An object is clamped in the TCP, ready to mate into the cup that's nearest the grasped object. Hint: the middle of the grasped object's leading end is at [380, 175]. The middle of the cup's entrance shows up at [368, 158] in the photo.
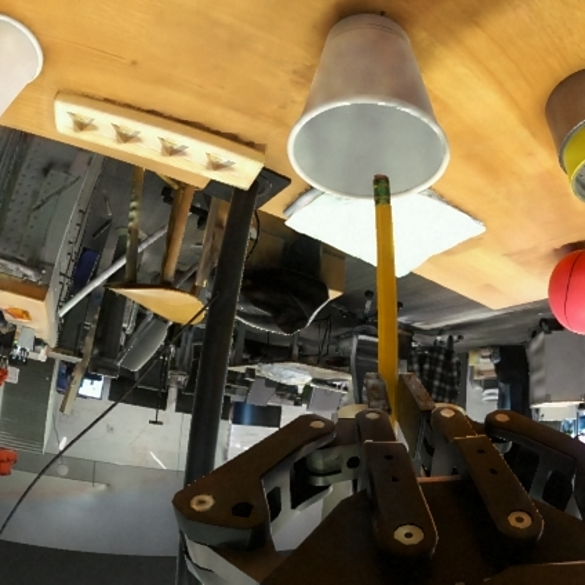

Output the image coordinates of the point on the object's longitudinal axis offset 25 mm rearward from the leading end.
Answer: [383, 218]

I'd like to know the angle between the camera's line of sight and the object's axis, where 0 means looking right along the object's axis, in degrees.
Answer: 59.2

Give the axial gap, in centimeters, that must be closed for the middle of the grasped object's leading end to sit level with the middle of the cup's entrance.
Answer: 1.44 cm

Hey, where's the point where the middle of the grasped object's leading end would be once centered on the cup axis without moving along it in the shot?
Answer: [367, 179]

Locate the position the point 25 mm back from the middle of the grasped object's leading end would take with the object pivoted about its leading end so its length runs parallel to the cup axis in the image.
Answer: [380, 216]

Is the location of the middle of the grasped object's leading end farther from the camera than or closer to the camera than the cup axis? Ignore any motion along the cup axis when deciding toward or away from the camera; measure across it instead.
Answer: closer

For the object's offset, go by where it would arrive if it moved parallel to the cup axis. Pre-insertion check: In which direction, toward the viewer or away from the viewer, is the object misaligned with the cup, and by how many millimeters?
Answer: Toward the viewer, 4.3 mm

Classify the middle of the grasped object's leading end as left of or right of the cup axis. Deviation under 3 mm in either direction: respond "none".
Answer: right

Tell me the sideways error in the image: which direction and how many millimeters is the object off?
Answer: Right, 6.8 mm

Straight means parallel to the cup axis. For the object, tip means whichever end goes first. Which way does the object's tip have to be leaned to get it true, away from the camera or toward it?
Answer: Away

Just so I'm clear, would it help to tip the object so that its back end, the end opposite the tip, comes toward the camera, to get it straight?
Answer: Yes
